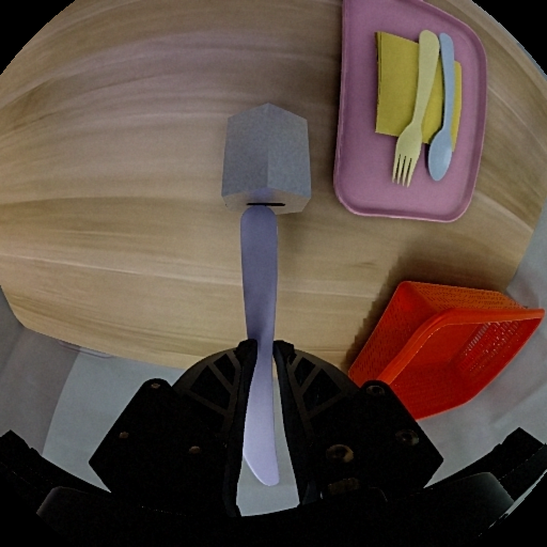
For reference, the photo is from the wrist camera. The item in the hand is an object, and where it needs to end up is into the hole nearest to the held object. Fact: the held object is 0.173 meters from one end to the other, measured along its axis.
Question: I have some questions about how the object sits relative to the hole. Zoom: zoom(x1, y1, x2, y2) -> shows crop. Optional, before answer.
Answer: zoom(130, 160, 330, 360)
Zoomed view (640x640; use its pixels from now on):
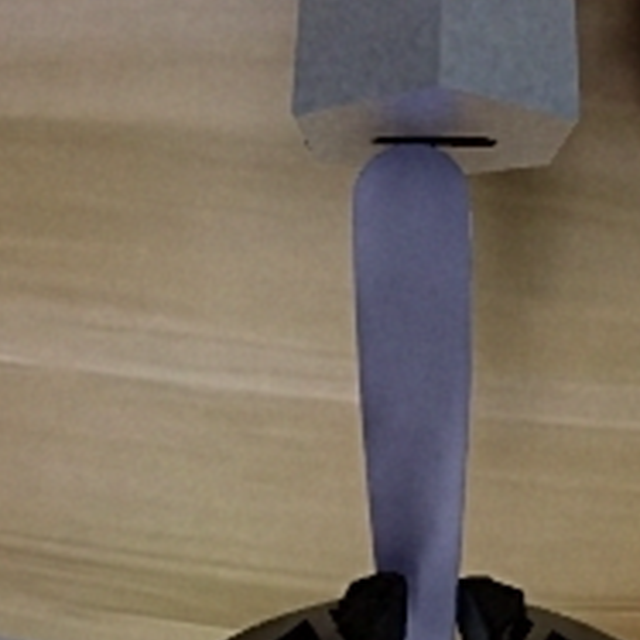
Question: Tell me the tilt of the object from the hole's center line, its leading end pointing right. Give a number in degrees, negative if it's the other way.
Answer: 0
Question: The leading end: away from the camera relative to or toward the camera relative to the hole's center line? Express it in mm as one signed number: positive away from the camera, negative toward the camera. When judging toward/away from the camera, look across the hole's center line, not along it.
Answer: -3
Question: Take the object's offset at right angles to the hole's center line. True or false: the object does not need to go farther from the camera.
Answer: False
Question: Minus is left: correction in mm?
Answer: 3 mm
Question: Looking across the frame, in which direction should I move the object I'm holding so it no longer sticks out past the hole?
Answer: To the right.
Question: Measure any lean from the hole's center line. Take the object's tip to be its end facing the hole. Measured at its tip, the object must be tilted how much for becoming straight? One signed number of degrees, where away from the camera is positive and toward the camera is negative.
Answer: -5°
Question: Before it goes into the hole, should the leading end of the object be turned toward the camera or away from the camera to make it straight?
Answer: toward
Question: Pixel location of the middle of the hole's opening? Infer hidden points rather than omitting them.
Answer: (433, 141)
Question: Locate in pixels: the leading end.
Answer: (413, 144)
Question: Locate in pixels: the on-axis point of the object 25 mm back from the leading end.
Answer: (411, 287)
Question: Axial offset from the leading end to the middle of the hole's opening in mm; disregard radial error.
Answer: 2 mm
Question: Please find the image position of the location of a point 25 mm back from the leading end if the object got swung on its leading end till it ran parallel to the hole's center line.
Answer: (412, 290)
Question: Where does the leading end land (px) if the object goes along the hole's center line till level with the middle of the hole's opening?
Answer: (414, 134)
